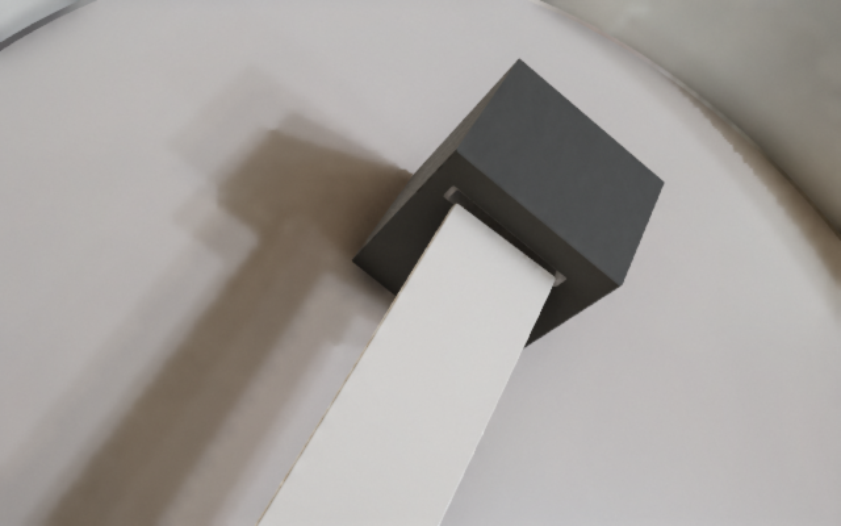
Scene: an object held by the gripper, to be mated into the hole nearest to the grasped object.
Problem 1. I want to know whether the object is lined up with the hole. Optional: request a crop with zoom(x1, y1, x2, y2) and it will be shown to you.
zoom(140, 26, 640, 526)
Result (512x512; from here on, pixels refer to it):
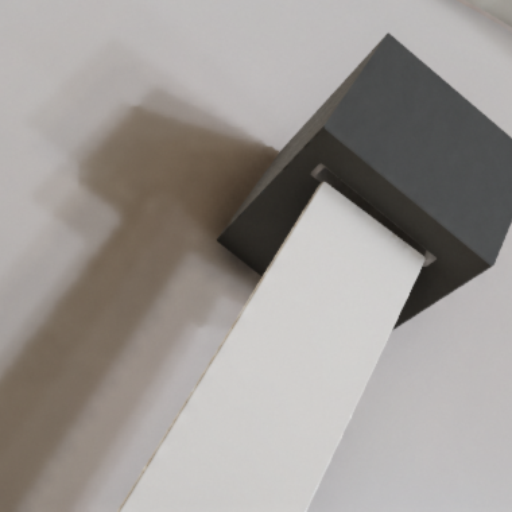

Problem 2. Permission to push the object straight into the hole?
Yes. It's lined up and straight, so slide it straight in.
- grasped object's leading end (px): (373, 220)
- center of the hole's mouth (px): (373, 216)
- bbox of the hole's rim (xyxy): [314, 166, 432, 263]
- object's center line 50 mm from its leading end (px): (304, 348)
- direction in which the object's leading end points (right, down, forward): [0.42, -0.68, 0.61]
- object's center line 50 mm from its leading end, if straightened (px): (304, 344)
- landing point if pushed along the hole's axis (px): (374, 218)
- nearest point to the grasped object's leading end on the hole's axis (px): (372, 218)
